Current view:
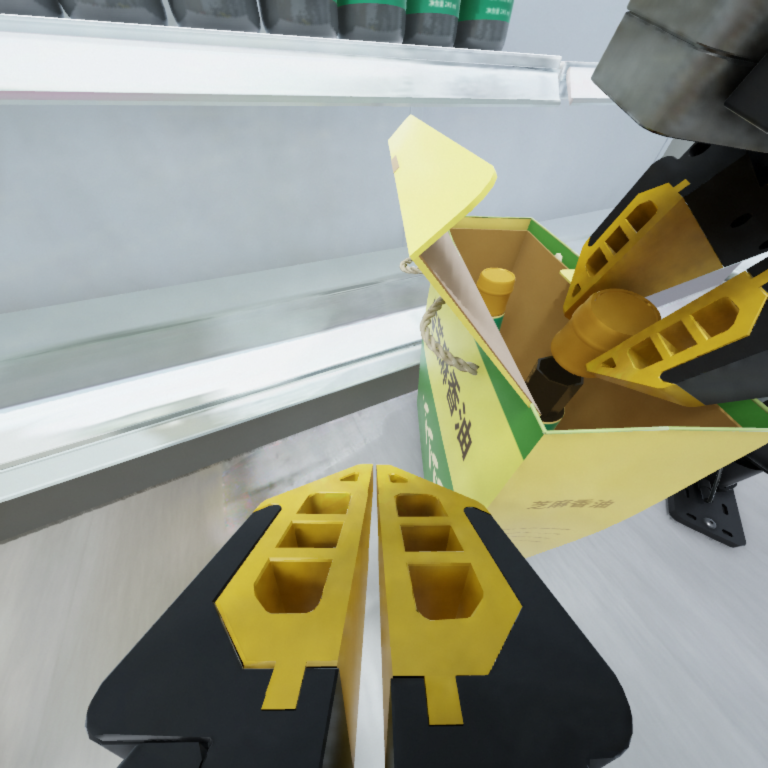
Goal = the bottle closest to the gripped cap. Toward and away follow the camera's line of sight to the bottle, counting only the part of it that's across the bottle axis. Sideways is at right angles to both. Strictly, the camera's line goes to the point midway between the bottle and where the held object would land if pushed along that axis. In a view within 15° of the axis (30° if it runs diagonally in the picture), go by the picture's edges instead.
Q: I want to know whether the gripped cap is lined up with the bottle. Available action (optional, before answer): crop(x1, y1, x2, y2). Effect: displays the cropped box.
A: crop(480, 250, 650, 420)
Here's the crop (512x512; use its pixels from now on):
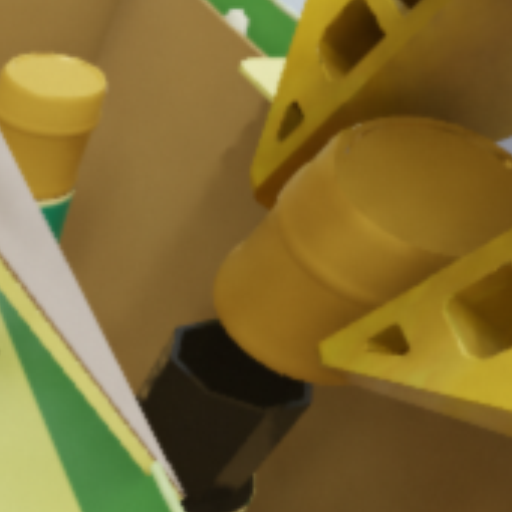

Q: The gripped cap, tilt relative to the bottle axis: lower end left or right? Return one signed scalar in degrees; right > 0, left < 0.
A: -8

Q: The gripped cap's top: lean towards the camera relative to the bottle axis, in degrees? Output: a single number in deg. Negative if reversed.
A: 12

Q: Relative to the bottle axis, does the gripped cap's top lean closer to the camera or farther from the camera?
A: closer

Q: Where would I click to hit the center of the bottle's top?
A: [242, 363]

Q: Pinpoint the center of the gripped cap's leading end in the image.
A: [305, 309]

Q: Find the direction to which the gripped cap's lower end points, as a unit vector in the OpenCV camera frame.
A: [0.04, 0.48, 0.88]

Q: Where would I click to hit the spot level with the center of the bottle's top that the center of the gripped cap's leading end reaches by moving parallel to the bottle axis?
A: [266, 364]

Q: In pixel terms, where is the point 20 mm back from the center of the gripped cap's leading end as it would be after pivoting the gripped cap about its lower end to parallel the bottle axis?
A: [368, 221]
